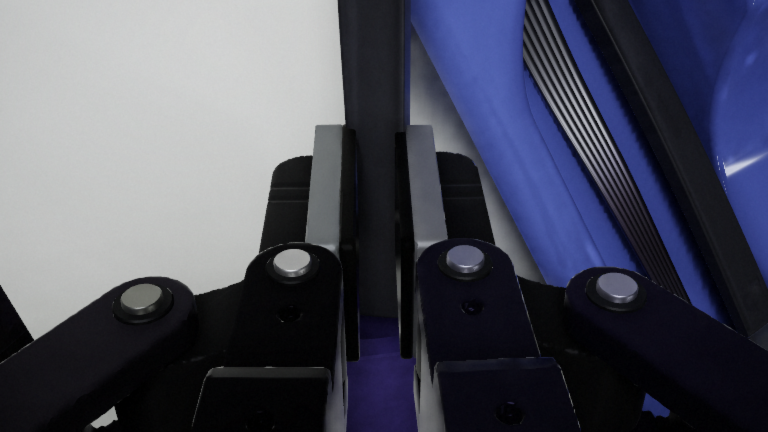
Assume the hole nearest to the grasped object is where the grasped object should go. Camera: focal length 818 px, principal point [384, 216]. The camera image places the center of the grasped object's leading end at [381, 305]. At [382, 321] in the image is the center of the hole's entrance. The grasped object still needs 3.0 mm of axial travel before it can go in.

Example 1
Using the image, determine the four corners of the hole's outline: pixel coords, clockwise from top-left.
[350, 309], [405, 302], [416, 333], [358, 340]

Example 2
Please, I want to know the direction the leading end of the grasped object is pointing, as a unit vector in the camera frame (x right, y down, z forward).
[0.02, 0.87, 0.50]

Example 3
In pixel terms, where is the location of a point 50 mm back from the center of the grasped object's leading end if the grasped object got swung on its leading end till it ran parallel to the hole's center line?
[377, 55]

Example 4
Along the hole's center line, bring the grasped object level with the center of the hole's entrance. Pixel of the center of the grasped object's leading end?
[382, 317]

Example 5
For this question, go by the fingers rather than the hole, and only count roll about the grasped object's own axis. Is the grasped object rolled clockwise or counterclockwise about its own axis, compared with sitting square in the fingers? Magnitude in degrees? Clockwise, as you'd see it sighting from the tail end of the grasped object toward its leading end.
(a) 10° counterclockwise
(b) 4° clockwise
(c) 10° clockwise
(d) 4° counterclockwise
c

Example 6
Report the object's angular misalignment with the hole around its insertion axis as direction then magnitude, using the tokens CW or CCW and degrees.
CW 20

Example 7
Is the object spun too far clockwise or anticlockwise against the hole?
clockwise

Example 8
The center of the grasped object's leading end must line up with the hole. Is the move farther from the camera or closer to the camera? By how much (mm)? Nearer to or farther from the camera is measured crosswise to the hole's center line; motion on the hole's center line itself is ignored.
Closer, 1 mm

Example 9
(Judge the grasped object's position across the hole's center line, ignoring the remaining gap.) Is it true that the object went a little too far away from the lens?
Yes

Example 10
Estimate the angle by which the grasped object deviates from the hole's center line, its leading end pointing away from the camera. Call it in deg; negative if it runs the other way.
1

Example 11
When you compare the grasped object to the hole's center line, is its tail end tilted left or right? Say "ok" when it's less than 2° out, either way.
ok

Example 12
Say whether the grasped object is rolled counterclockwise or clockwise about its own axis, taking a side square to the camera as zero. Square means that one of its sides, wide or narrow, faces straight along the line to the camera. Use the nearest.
Clockwise
